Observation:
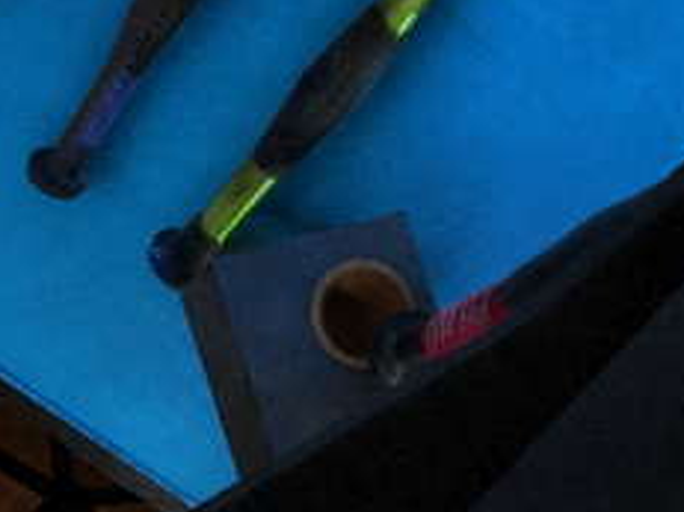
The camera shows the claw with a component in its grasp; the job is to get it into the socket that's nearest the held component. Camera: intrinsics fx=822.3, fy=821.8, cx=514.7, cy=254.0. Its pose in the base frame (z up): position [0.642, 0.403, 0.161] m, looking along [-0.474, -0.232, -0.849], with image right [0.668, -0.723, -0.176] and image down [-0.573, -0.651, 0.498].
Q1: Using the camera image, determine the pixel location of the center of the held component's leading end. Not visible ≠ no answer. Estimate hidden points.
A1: (401, 355)
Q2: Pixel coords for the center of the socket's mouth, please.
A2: (366, 312)
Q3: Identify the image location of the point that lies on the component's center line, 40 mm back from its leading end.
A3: (522, 302)
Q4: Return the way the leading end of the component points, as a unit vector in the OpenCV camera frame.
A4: [-0.53, 0.29, 0.80]
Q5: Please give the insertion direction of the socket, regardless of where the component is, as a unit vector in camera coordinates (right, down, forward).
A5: [-0.47, 0.22, 0.85]
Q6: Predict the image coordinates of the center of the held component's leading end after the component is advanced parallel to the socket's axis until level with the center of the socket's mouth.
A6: (394, 358)
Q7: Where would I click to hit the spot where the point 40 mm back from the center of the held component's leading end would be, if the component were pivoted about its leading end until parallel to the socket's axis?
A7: (506, 321)
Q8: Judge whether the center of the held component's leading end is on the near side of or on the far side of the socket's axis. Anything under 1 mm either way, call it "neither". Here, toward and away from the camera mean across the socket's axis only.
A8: Far side
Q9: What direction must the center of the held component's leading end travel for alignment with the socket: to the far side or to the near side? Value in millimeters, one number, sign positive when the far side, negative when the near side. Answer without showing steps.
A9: -1.8
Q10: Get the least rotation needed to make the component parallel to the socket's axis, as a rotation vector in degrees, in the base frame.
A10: [0, -6, 1]
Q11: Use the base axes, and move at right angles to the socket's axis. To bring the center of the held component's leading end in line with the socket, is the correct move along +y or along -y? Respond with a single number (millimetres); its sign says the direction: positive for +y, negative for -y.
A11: 9.2
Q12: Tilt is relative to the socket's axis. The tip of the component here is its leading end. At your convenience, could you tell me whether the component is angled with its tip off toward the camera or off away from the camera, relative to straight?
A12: Toward
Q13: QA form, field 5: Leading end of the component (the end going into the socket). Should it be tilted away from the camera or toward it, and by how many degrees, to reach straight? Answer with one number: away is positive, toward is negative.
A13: 5°
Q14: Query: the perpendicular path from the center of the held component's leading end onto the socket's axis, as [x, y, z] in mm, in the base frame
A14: [1.7, 9.2, -2.7]
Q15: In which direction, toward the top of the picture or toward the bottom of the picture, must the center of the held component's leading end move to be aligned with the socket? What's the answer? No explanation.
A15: Up
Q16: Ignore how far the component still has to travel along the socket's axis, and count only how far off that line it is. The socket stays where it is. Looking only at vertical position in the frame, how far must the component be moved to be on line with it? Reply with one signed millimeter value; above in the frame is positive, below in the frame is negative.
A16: +9.6 mm
